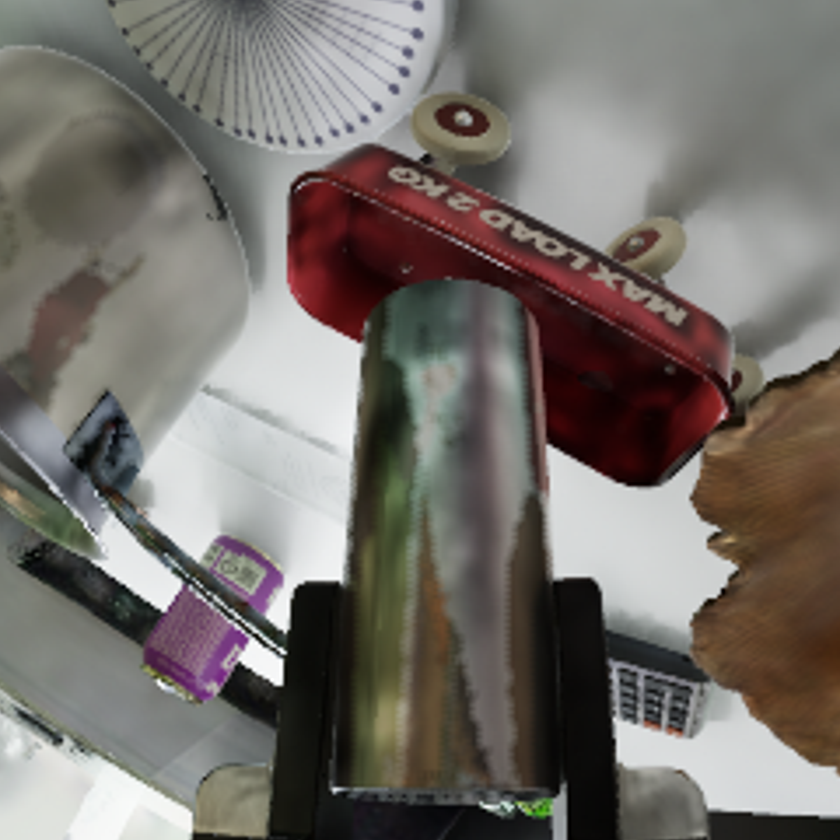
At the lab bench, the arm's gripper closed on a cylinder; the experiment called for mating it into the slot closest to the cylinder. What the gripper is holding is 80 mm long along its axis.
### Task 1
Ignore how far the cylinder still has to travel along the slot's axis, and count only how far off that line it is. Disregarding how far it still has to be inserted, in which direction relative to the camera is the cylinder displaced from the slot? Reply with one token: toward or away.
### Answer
toward
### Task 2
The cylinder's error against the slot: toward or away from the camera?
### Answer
Toward
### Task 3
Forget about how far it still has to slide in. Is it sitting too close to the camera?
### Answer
Yes
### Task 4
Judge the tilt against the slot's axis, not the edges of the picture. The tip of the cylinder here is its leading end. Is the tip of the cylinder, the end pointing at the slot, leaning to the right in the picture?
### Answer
No
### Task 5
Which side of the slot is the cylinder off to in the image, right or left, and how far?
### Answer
Left, 6.6 mm
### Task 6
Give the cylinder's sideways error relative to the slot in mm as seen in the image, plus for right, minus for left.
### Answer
-6.6 mm
